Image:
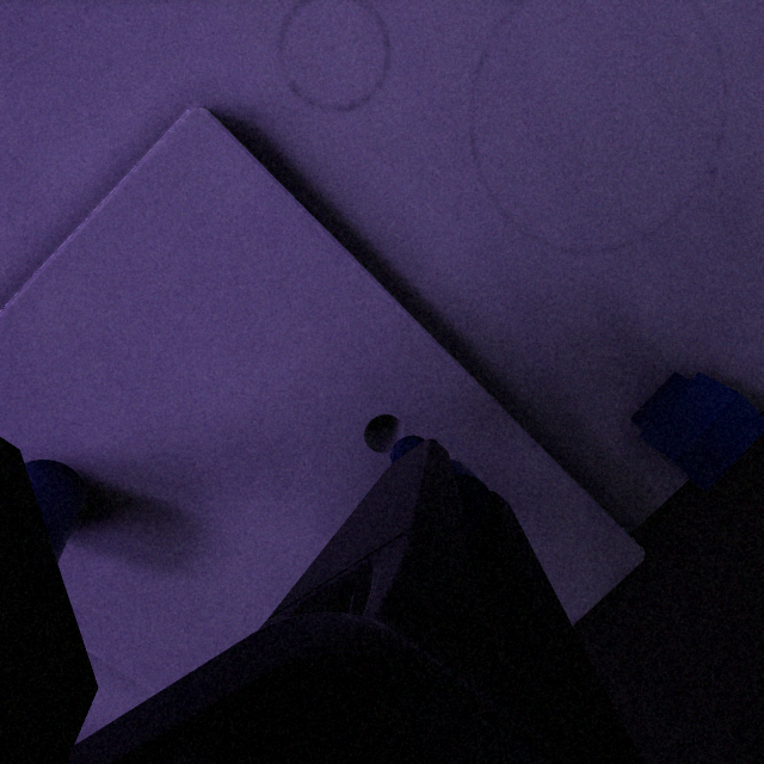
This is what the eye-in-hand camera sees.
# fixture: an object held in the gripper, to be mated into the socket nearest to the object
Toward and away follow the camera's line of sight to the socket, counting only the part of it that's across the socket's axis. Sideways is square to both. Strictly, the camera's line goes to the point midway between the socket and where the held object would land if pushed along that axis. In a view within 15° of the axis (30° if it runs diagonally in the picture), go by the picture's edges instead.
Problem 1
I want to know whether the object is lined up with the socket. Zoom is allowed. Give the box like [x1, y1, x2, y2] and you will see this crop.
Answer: [350, 360, 480, 490]
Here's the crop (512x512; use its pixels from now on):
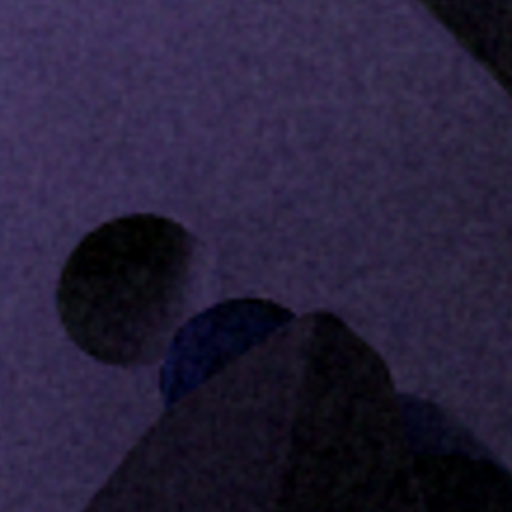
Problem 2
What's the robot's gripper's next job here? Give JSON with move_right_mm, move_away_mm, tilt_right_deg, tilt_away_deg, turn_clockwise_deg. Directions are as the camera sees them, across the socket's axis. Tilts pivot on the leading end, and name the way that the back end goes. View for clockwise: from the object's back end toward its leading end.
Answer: {"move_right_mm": -2.7, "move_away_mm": 1.9, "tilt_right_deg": -5, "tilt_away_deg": 2, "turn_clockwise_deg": 0}
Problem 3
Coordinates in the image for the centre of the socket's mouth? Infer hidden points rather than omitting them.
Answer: (138, 292)
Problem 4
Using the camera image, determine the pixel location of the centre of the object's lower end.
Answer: (235, 370)
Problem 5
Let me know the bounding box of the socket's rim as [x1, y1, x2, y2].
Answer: [60, 216, 216, 366]
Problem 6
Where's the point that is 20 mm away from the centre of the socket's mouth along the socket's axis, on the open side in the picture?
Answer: (210, 438)
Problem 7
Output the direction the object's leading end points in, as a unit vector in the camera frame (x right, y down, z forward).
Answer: [-0.24, -0.23, 0.94]
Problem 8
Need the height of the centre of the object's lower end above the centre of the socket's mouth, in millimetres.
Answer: 18 mm
